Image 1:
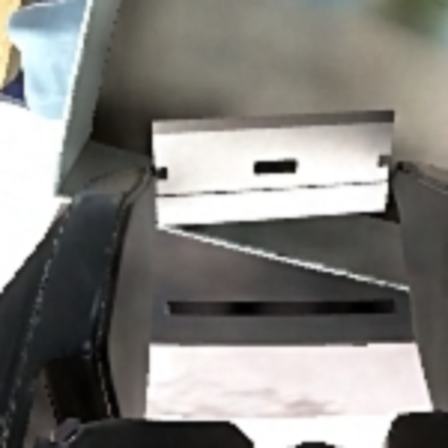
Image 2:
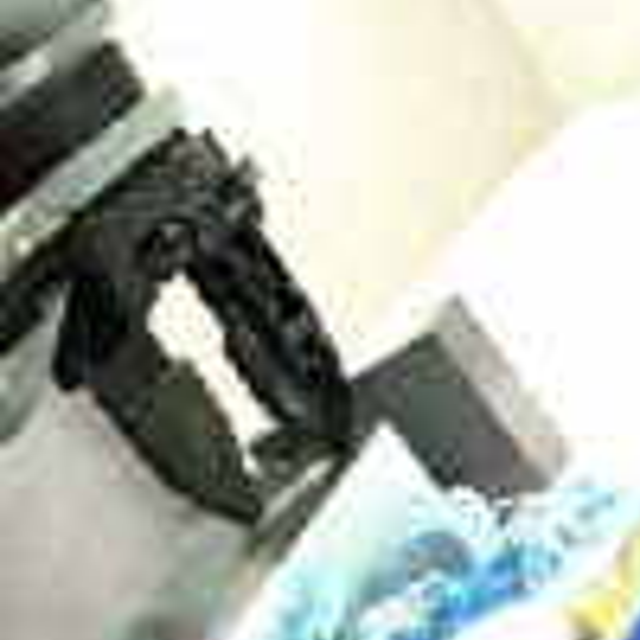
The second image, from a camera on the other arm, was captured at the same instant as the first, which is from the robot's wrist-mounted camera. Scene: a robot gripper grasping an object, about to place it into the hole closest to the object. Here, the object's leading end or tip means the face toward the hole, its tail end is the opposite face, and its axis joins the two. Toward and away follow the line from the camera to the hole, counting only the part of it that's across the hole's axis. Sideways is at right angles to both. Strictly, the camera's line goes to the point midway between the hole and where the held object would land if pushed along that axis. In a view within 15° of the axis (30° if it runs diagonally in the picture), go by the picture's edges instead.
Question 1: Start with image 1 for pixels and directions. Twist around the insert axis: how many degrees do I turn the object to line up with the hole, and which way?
7°, clockwise

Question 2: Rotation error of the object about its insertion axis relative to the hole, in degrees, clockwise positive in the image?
-7

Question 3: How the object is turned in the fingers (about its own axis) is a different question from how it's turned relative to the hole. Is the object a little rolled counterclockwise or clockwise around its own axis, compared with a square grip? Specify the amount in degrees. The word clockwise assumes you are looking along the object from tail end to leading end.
Counterclockwise, 6 degrees

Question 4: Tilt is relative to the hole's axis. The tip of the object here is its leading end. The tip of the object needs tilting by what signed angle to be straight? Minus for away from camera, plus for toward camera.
+5°

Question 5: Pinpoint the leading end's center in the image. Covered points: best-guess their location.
(273, 218)

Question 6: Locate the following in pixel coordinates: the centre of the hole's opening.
(282, 308)

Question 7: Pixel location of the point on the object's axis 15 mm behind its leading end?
(276, 140)

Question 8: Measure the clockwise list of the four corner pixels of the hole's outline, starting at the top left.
(167, 300), (394, 299), (398, 313), (165, 314)

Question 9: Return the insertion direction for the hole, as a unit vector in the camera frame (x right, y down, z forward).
[0.00, 0.92, 0.40]

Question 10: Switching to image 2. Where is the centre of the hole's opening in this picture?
(329, 426)

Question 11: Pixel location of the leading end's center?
(312, 469)

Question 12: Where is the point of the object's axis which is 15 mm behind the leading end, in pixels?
(288, 502)

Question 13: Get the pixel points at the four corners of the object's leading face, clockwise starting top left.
(274, 501), (351, 434), (353, 437), (276, 503)

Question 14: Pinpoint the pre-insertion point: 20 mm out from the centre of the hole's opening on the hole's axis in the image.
(301, 473)

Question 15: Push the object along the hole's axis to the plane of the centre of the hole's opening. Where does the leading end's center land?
(338, 428)

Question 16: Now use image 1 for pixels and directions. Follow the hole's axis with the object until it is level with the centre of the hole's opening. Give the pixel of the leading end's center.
(271, 302)
